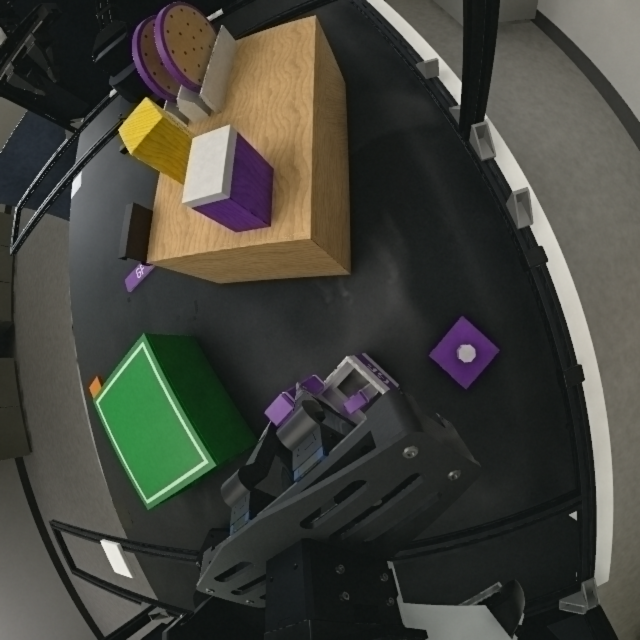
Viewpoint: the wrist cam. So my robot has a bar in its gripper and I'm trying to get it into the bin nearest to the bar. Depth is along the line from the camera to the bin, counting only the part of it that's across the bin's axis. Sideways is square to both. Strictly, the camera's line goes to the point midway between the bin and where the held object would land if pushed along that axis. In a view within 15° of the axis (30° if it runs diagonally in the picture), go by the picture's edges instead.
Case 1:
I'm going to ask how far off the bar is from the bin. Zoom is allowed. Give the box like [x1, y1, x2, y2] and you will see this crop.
[250, 250, 480, 480]
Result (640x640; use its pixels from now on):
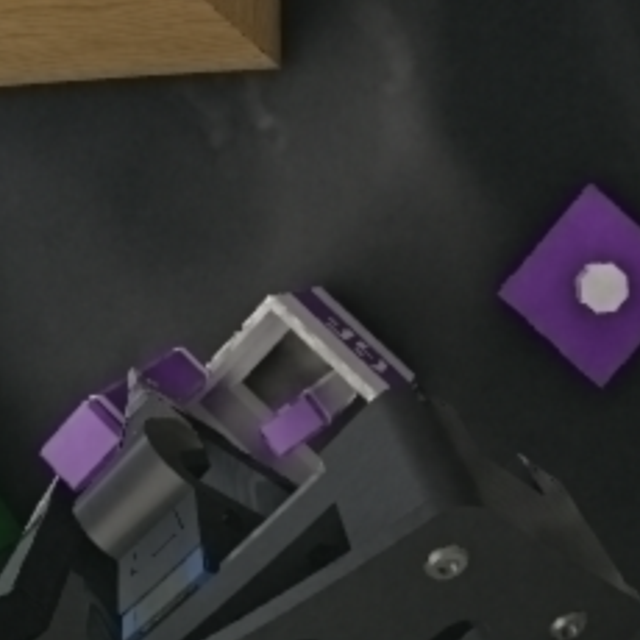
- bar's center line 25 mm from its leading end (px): (145, 404)
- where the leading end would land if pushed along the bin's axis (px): (193, 376)
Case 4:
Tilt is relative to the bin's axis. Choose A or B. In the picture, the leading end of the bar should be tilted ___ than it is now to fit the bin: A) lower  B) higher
A
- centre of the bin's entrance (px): (274, 414)
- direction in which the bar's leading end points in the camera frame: [0.31, -0.03, 0.95]
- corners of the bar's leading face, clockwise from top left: (183, 342), (216, 374), (172, 421), (140, 389)
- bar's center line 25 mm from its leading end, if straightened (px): (145, 394)
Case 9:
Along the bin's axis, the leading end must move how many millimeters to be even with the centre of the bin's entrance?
Hard to tell from this far: probably 0 to 22 mm. A closer look would settle it.
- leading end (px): (177, 382)
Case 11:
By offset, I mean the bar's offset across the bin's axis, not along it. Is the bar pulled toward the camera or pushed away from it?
pushed
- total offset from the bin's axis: 27.0 mm
